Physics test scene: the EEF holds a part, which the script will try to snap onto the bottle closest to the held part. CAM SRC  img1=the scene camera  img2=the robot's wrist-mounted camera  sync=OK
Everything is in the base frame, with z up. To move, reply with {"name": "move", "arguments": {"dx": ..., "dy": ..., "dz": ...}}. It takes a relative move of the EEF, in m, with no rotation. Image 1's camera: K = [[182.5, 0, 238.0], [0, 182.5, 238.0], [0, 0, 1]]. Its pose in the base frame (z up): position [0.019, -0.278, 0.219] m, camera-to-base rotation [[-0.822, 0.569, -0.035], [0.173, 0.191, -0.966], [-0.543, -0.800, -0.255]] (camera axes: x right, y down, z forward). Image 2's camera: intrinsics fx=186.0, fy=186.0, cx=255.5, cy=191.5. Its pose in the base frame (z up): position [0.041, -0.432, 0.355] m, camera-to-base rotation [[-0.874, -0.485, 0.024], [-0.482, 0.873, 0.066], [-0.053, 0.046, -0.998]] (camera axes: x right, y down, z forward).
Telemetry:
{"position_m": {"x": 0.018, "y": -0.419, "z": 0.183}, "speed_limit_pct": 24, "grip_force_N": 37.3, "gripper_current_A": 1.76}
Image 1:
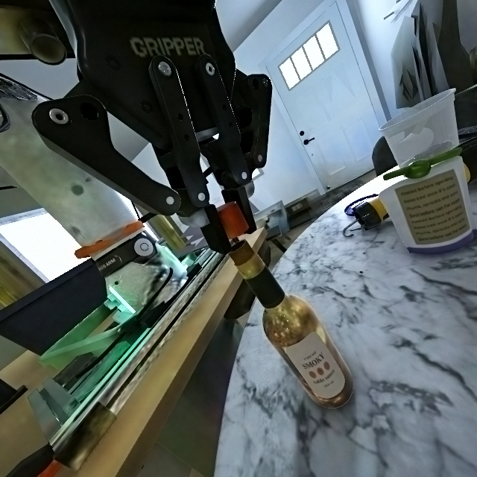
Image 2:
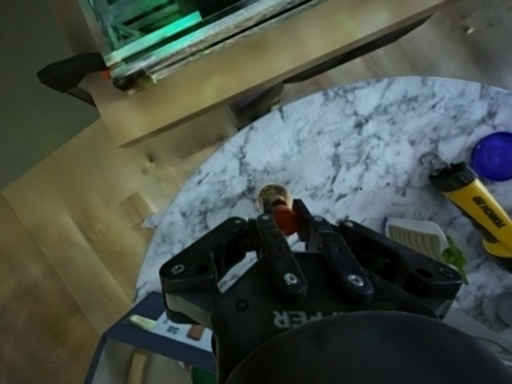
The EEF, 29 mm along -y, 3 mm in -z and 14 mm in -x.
{"name": "move", "arguments": {"dx": -0.014, "dy": -0.029, "dz": -0.003}}
